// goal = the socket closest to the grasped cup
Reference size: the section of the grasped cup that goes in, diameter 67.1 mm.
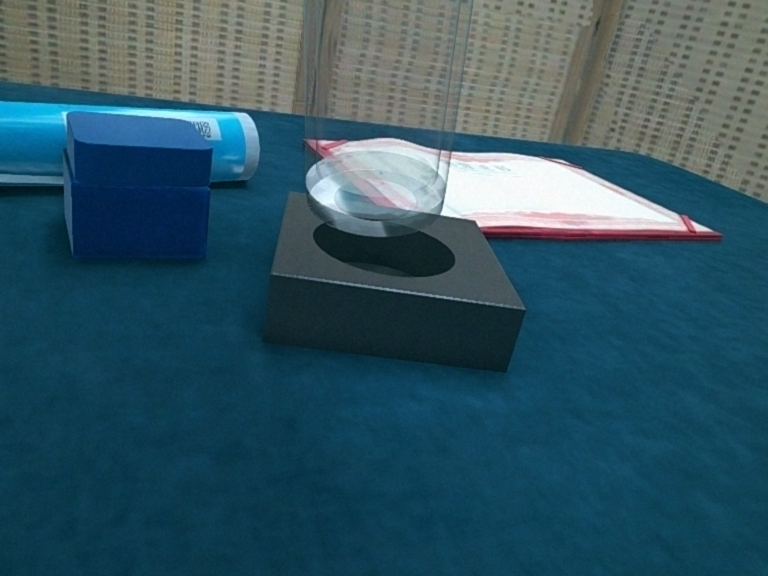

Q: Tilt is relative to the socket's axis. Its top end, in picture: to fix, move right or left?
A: right
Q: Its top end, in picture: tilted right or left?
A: left
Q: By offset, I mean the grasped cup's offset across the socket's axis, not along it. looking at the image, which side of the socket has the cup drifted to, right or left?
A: left
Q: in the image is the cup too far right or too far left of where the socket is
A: too far left
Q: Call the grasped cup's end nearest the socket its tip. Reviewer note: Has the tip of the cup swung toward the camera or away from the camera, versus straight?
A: The tip has swung 13° away from the camera.
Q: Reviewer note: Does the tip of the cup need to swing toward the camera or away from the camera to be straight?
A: The tip needs to swing 13° toward the camera.
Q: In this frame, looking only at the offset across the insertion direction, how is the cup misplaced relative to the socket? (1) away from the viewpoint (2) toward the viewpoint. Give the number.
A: 1
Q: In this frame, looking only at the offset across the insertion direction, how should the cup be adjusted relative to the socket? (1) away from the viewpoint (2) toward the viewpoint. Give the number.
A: 2
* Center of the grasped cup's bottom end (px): (374, 200)
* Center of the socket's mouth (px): (384, 245)
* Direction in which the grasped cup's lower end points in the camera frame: [-0.07, 0.79, 0.61]
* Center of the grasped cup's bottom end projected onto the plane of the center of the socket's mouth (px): (368, 234)
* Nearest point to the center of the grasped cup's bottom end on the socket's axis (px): (391, 210)
